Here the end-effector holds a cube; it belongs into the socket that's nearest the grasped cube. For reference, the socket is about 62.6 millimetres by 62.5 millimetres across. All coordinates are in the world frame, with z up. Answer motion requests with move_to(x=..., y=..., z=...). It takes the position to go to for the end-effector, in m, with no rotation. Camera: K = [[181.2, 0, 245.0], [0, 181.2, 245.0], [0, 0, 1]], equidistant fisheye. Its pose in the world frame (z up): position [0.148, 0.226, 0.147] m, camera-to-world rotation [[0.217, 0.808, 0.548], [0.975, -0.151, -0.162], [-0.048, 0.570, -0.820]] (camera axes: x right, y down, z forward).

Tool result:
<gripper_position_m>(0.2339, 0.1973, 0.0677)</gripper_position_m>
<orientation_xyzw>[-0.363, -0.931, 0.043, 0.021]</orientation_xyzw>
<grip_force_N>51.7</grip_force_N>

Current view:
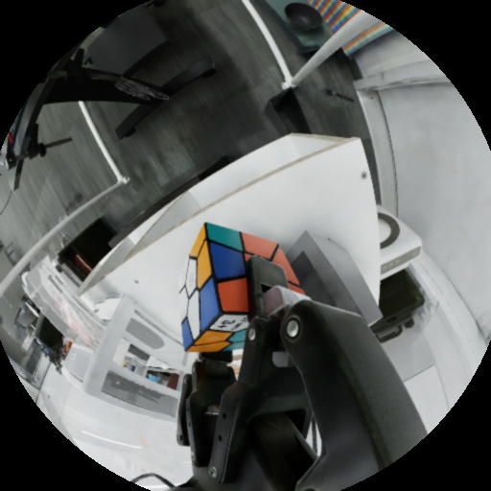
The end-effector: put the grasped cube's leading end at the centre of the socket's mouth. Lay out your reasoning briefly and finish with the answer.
Now at (0.2339, 0.1973, 0.0677)
Move by (0.0172, 0.0183, -0.0020)
x: 0.2339 + 0.0172 = 0.2511
y: 0.1973 + 0.0183 = 0.2156
z: 0.0677 - 0.0020 = 0.0657
Answer: move_to(x=0.2511, y=0.2156, z=0.0657)
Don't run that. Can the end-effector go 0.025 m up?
move_to(x=0.2339, y=0.1973, z=0.0927)
